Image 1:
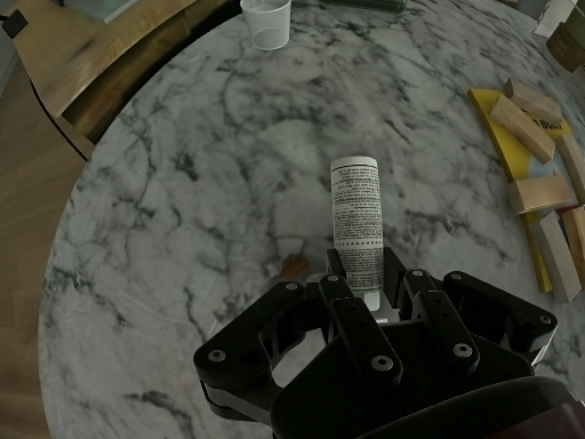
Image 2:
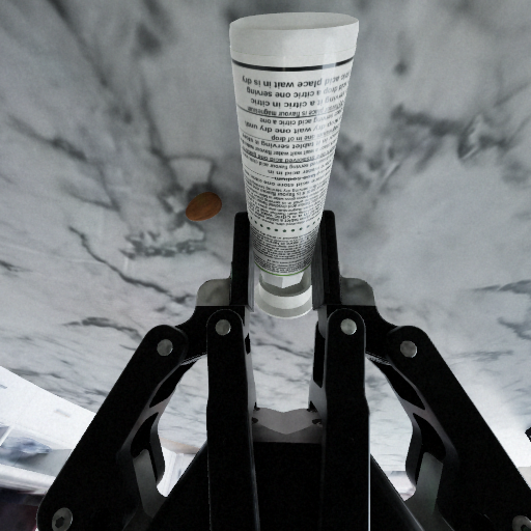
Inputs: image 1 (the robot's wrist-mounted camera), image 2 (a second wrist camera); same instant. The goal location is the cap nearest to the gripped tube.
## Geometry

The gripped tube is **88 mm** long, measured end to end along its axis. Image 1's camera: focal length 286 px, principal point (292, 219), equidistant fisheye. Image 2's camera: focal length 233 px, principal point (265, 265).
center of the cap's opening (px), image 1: (363, 320)
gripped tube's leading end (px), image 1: (360, 308)
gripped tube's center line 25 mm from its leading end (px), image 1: (359, 266)
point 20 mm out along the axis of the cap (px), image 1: (361, 288)
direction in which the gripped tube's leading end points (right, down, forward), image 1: [0.03, 0.99, -0.09]
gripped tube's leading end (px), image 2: (281, 268)
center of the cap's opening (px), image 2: (285, 277)
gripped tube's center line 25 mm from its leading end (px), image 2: (283, 232)
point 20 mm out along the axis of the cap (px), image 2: (286, 246)
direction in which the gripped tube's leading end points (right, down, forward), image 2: [0.03, 0.63, 0.78]
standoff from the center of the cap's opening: 8 mm
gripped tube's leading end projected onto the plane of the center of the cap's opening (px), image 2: (281, 280)
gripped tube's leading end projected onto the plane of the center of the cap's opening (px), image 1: (360, 320)

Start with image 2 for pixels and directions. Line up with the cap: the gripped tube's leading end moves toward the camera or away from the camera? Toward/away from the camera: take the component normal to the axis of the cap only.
away

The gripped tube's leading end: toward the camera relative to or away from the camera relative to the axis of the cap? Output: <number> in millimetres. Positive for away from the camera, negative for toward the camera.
-2

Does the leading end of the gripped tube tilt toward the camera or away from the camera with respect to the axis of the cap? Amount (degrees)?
13° away

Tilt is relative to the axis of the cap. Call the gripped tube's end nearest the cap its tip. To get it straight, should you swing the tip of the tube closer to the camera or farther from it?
closer

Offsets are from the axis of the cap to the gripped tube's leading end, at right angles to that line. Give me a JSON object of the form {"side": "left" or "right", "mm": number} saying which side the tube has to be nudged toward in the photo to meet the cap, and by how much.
{"side": "right", "mm": 2}

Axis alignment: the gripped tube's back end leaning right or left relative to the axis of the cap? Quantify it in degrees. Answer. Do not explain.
1° right

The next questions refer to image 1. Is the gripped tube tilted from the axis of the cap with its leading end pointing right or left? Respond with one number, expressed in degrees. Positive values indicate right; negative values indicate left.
-3

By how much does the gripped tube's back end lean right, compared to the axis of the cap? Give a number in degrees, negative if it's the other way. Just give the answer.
3

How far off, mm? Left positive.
2 mm

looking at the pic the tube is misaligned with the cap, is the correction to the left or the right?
to the right
